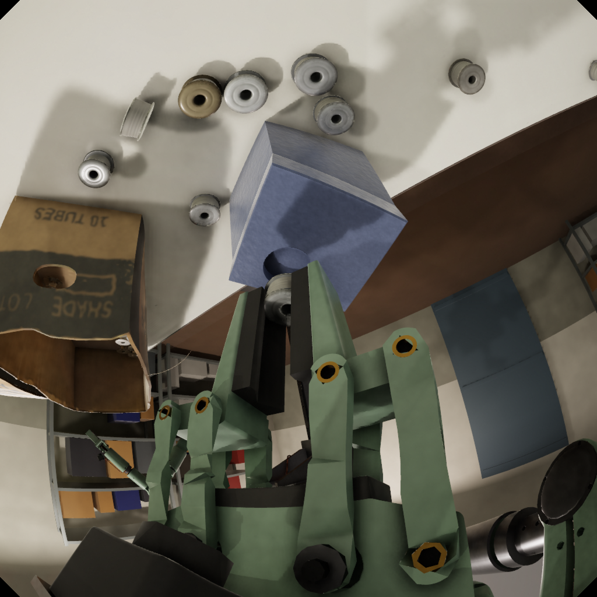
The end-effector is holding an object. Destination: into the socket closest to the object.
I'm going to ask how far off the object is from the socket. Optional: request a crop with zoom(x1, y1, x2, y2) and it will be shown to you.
zoom(230, 210, 340, 320)
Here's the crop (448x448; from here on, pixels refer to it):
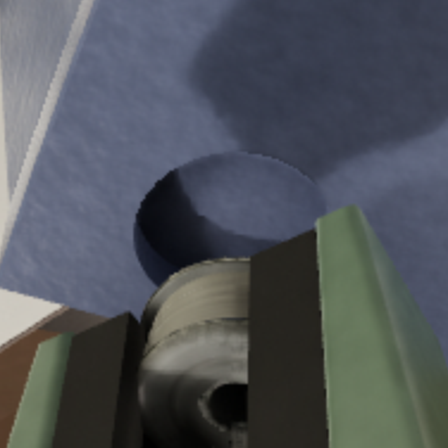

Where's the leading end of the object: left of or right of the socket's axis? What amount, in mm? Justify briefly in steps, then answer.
Leading end at (239, 332), socket at (233, 236)
Gap along the axis ≈ 20.4 mm
Pushed straight in, it lands at (232, 225)
Its miss has a component of 0.5 px left
Scale that way ≈ 8.01 px/mm
Offset = 0.5 / 8.01 = 0.1 mm
Answer: Left, 0.1 mm

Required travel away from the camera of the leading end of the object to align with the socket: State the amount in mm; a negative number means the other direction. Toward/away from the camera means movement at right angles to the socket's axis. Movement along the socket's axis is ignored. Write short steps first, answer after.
Leading end at (239, 332), socket at (233, 236)
Gap along the axis ≈ 20.4 mm
Pushed straight in, it lands at (232, 225)
Its miss has a component of 11.6 px closer to the camera
Scale that way ≈ 6.44 px/mm
Offset = 11.6 / 6.44 = 1.8 mm
Answer: 1.8

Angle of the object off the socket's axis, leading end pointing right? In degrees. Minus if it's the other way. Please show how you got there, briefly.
Leading end at (239, 332)
10 mm back along its center line: (237, 394)
If it were straight, that would be at (243, 394)
The difference has a component of 6.5 px left
At about 9.6 px/mm, that's 6.5 / 9.6 = 0.7 mm
Its tail end leans asin(0.7 / 10) = 4° that way, so its leading end points right
Answer: 4

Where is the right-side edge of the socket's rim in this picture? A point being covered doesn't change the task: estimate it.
(333, 230)

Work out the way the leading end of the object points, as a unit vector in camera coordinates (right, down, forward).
[0.00, -0.67, 0.75]

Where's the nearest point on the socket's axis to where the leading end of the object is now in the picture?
(240, 344)
